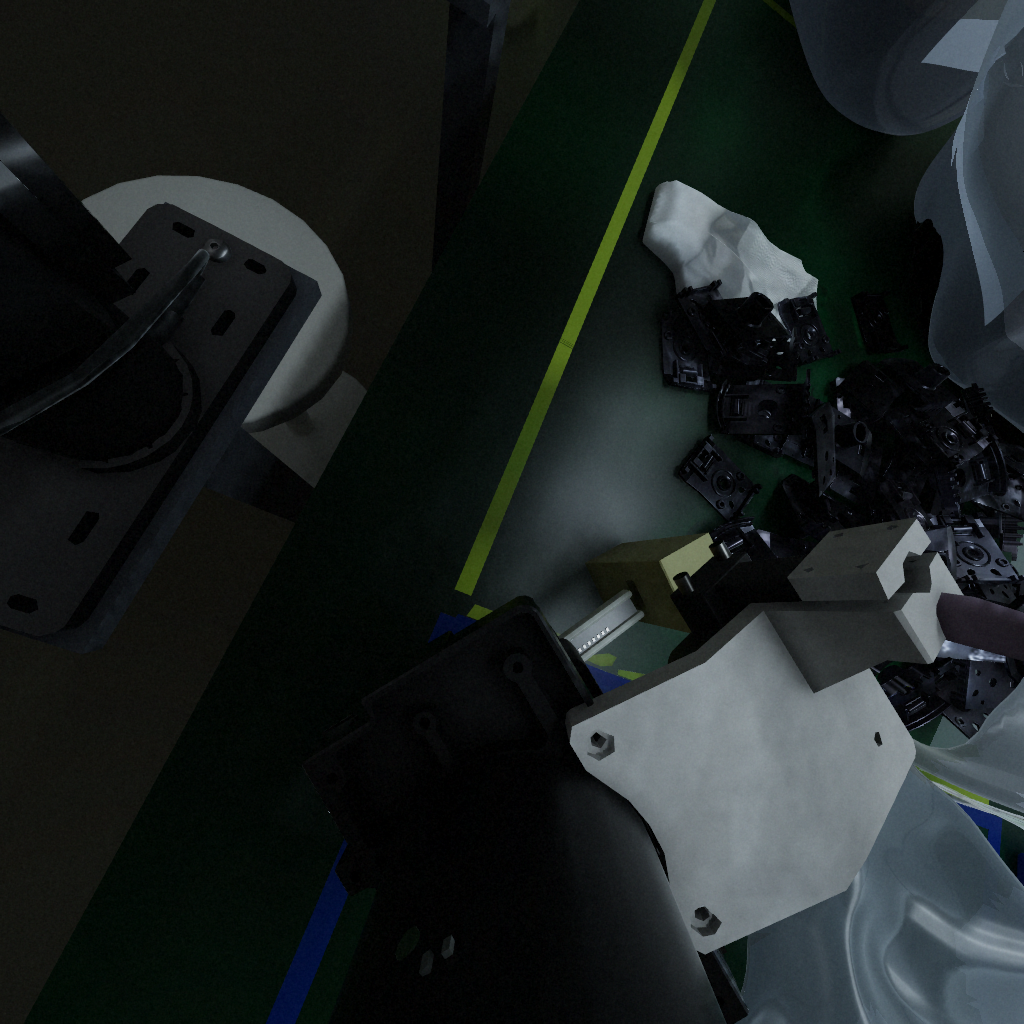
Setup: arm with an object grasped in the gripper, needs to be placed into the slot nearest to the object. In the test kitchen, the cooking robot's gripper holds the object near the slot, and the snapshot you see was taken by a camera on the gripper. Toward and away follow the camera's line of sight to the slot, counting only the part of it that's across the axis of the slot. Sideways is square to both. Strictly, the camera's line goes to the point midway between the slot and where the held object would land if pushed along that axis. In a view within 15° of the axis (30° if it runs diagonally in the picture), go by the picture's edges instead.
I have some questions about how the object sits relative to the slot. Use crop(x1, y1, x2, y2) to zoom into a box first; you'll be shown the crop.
crop(550, 560, 680, 690)
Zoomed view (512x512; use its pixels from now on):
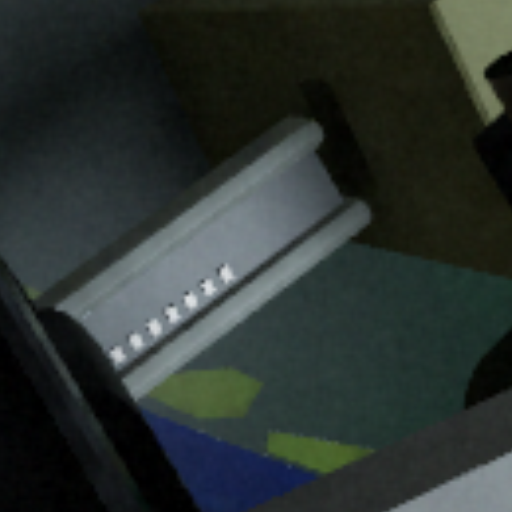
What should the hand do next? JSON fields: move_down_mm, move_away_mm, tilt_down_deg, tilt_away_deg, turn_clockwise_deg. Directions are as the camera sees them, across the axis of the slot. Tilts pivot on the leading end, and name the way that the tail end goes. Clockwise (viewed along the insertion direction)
{"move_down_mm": -2.6, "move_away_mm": 0.6, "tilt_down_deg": -5, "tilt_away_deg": -3, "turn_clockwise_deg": 0}
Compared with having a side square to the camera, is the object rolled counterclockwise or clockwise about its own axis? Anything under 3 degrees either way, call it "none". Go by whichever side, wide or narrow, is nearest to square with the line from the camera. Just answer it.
Clockwise
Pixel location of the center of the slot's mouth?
(338, 136)
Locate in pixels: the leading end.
(334, 164)
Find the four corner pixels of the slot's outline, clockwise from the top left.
(296, 78), (328, 80), (383, 197), (349, 191)
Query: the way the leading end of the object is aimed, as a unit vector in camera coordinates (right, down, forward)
[0.83, -0.49, 0.27]
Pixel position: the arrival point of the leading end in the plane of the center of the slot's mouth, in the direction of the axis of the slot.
(352, 153)
